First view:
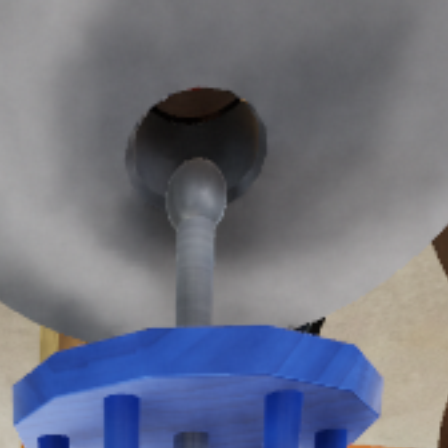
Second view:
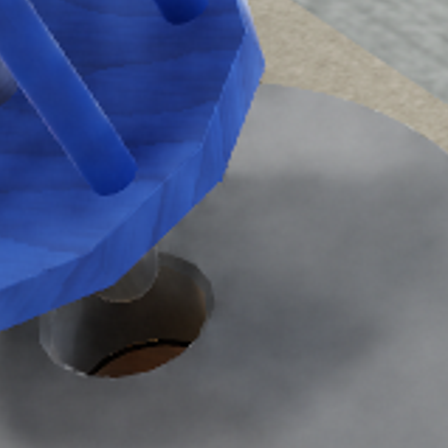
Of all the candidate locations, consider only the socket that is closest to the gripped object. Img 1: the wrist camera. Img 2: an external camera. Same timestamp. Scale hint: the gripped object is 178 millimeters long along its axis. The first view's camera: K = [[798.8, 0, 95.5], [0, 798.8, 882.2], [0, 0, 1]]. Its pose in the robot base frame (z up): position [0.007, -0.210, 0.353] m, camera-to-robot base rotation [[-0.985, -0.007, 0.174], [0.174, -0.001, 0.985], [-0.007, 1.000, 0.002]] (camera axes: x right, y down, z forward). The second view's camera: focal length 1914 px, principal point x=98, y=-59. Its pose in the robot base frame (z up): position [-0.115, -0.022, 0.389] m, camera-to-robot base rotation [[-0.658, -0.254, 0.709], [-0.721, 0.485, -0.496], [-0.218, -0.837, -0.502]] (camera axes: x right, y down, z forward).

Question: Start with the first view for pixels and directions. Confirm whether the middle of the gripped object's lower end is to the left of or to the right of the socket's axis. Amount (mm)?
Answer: 0.2 mm right
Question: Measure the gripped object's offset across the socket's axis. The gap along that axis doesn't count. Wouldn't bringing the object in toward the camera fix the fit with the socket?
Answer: No
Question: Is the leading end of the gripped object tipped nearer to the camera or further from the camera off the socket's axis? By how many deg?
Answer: 15° nearer
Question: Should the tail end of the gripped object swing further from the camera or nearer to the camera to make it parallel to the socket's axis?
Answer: nearer
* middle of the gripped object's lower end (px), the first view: x=196, y=162
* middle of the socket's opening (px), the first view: x=195, y=156
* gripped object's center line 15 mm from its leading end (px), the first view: x=194, y=296
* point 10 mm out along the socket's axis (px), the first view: x=195, y=231
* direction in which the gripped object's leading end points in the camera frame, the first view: [-0.01, -0.96, -0.27]
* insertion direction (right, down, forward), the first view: [0.01, -1.00, 0.00]
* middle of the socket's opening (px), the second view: x=125, y=313
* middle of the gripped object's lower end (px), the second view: x=135, y=285
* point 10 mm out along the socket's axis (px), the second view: x=105, y=240
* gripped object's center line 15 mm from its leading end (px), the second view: x=73, y=198
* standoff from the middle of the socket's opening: 2.5 mm
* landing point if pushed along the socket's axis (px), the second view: x=140, y=303
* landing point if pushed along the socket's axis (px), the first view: x=197, y=142
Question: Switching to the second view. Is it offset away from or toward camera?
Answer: Away
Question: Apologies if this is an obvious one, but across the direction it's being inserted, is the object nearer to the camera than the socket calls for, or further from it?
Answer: further
